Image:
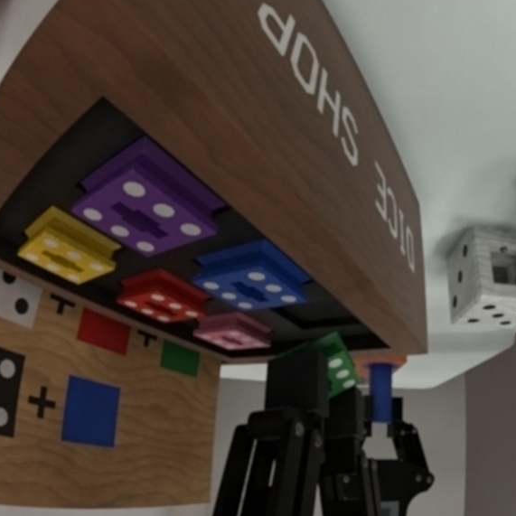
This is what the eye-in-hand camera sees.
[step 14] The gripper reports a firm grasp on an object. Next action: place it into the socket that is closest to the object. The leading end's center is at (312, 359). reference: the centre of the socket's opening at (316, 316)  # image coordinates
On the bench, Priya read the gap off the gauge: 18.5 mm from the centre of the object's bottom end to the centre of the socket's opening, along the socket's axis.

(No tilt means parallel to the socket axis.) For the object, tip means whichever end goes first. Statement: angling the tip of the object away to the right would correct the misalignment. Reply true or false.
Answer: true
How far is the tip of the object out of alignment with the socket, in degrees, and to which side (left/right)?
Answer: 19 degrees, left
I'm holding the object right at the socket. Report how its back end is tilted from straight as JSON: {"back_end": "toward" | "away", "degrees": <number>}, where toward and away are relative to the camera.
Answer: {"back_end": "toward", "degrees": 24}
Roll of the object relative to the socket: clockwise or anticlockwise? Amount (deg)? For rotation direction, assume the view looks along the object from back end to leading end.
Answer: 9° clockwise
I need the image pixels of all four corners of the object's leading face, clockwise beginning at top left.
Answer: (268, 357), (332, 327), (351, 360), (295, 386)
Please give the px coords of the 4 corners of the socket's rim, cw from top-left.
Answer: (266, 307), (334, 298), (362, 323), (302, 329)
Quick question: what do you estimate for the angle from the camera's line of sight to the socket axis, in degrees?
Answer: 70
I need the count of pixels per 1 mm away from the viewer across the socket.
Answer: 0.9
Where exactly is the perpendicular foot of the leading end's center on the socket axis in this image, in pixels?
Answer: (313, 362)
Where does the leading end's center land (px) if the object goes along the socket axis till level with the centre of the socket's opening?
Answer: (315, 312)
